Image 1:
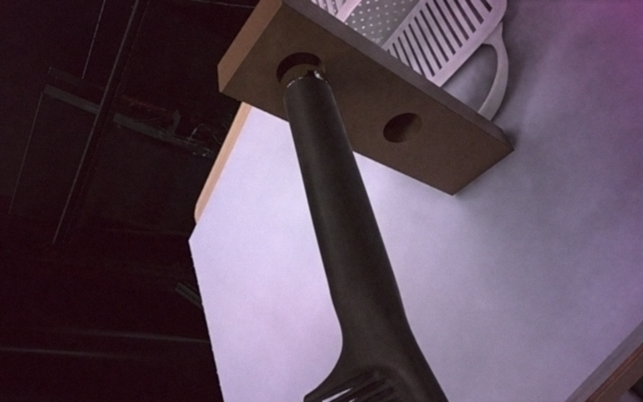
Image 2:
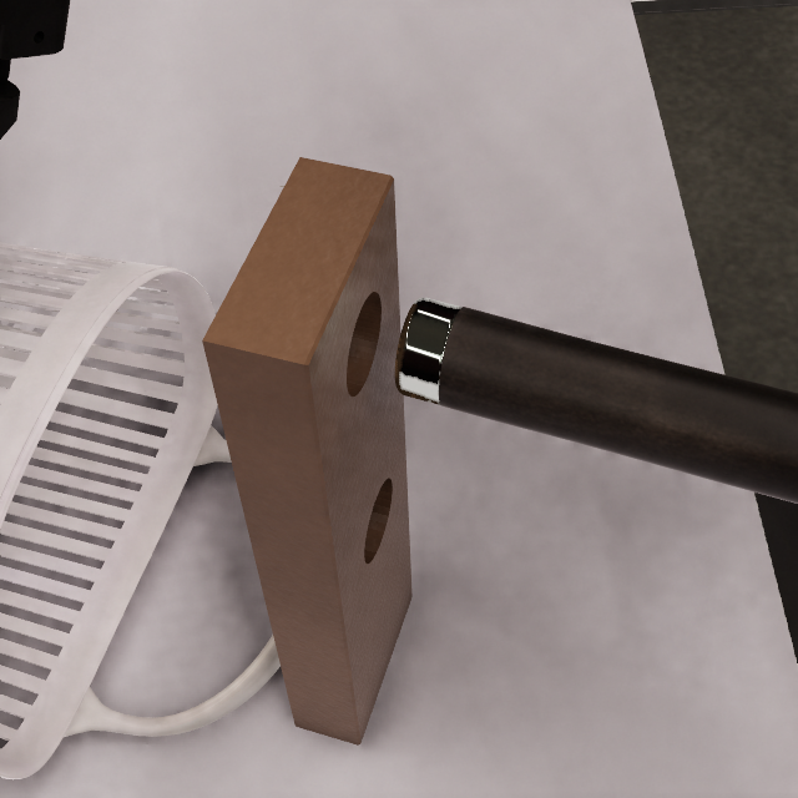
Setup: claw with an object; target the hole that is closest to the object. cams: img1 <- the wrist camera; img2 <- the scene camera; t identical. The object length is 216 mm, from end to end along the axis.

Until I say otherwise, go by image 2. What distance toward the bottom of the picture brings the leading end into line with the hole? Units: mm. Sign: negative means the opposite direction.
2

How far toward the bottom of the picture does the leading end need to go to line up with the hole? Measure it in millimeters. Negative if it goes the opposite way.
2

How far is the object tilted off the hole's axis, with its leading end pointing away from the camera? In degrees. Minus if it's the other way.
0

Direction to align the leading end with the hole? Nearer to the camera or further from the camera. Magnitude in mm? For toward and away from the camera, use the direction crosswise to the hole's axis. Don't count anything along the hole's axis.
0 mm
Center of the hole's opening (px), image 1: (300, 73)
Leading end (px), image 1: (303, 81)
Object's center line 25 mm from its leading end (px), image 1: (314, 124)
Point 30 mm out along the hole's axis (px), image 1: (313, 122)
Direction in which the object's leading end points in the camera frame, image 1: [-0.19, -0.79, 0.58]
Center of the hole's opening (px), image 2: (364, 344)
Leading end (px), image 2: (406, 344)
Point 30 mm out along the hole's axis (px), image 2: (519, 379)
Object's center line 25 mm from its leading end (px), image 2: (536, 375)
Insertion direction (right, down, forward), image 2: [-0.95, -0.23, 0.21]
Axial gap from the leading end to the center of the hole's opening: 8 mm
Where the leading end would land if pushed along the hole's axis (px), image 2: (366, 335)
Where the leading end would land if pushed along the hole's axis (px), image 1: (300, 69)
